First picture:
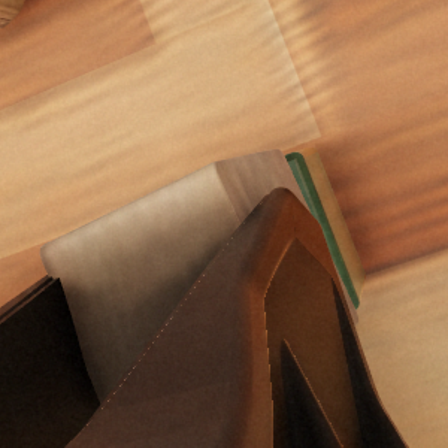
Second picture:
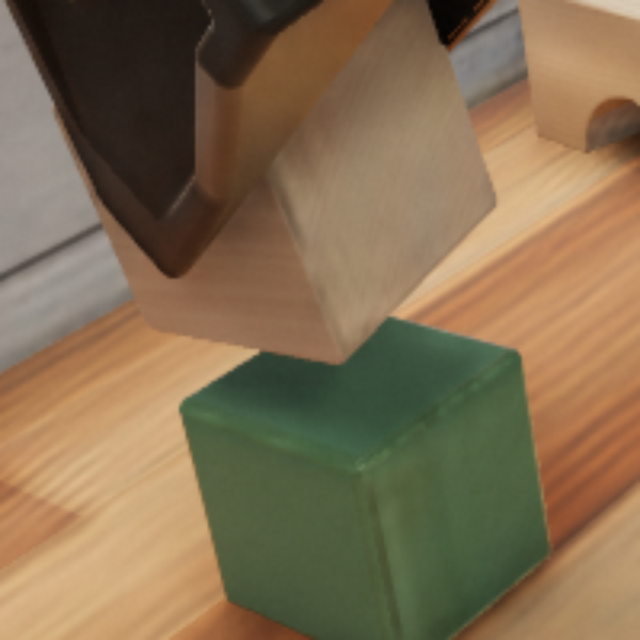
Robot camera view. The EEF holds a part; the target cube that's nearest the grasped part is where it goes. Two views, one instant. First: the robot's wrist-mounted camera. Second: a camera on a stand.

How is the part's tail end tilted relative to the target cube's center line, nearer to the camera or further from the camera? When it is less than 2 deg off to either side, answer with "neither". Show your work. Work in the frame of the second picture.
If it were straight, the part would be seen about 66° from end-on
It's seen about 61° from end-on
Its tail end leans 66 - 61 = 5° nearer to the camera, so its leading end points further from the camera
Answer: nearer
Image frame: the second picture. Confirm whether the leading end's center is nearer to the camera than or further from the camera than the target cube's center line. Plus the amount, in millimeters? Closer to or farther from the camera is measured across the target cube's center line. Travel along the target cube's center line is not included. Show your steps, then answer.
The second picture: leading end at [324, 270], target cube at [347, 374]
The first picture: leading end at [240, 266], target cube at [254, 255]
Let g be the gap along the axis, d the offset away from the second picture's camera, and s the offset to the right in the second picture
s ≈ -0.3 mm
In the second picture it looks 11.7 mm out along the axis: 0.88 g + 0.47 d = 11.7
In the first picture it looks 2.9 mm out along the axis: 0.23 g - 0.89 d - 0.39 s = 2.9
Solving: g = 13.2 mm, d = 0.3 mm
Answer: further, 0.3 mm
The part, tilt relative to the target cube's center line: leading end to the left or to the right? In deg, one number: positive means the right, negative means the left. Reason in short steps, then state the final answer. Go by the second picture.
Leading end at [324, 270]
10 mm back along its center line: [296, 194]
If it were straight, that would be at [308, 188]
The difference has a component of 13.3 px to the left
At about 9.21 px/mm, that's 13.3 / 9.21 = 1.4 mm
Its tail end leans asin(1.4 / 10) = 8° that way, so its leading end points to the right
Answer: 8
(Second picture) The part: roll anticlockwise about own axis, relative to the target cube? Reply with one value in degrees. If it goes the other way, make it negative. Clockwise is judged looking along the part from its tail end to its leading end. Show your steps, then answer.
Across its leading end, its midline runs from [242, 349] to [400, 198]
Matched to the target cube, that would run from [234, 347] to [407, 199]
So it's rolled about 4° anticlockwise
Answer: 4
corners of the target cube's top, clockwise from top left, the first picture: [153, 203], [299, 148], [362, 310], [211, 359]
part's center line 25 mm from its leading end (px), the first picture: [177, 302]
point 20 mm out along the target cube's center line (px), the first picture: [233, 276]
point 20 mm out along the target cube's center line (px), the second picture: [316, 214]
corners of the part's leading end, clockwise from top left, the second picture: [147, 331], [306, 188], [502, 209], [346, 368]
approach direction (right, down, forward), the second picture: [0.17, 0.90, 0.41]
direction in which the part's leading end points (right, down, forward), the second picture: [0.30, 0.82, 0.48]
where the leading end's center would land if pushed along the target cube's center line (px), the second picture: [344, 373]
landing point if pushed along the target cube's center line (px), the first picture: [253, 253]
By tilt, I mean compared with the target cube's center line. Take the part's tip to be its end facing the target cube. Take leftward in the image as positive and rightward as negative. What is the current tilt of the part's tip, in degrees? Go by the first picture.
-9°
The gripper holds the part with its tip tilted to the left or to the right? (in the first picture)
The tip is tilted to the right.
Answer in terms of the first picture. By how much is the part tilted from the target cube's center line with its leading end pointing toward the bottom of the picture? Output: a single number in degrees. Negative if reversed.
-2
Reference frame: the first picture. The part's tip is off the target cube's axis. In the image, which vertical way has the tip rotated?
Up
